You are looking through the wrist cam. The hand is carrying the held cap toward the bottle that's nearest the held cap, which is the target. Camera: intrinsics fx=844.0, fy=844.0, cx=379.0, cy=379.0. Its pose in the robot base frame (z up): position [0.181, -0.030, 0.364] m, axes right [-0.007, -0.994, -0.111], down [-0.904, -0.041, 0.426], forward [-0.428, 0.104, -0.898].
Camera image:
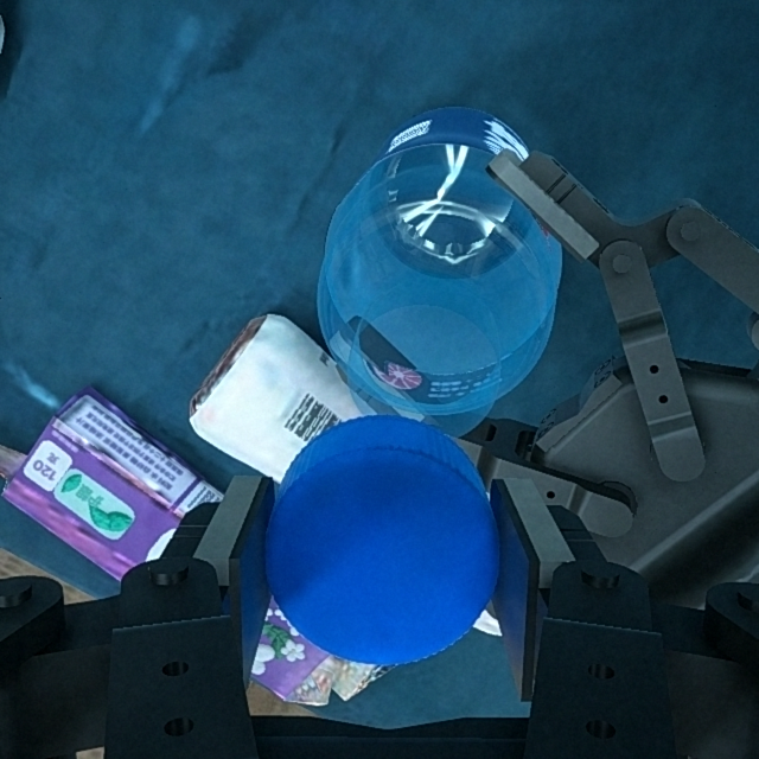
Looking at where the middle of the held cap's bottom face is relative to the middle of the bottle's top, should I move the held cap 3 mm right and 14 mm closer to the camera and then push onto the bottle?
No. Tilt the held cap's back end 5° left and 13° farther from the camera, pivoting on its leading end. Then make that move, and push it straight on.
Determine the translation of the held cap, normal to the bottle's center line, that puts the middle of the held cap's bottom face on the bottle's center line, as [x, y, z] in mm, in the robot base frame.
[13.8, -5.3, 0.0]
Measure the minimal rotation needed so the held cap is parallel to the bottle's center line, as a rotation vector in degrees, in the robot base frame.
[-6, -13, 0]
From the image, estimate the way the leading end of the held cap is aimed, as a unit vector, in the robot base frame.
[-0.22, 0.11, -0.97]
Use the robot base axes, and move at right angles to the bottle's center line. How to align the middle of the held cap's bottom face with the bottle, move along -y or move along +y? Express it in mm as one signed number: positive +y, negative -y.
-5
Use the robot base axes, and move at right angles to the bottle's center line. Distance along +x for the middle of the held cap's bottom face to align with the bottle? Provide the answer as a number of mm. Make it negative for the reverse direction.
+14
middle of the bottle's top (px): [422, 377]
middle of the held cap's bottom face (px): [381, 516]
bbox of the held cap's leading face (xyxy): [276, 414, 487, 612]
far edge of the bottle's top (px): [410, 443]
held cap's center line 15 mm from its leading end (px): [382, 549]
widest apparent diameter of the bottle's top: 153 px
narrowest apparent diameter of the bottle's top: 138 px
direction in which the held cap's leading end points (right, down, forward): [0.00, -0.22, 0.98]
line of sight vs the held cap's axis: 22°
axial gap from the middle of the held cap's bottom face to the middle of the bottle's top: 34 mm
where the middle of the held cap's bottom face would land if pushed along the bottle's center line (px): [398, 431]
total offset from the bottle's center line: 15 mm
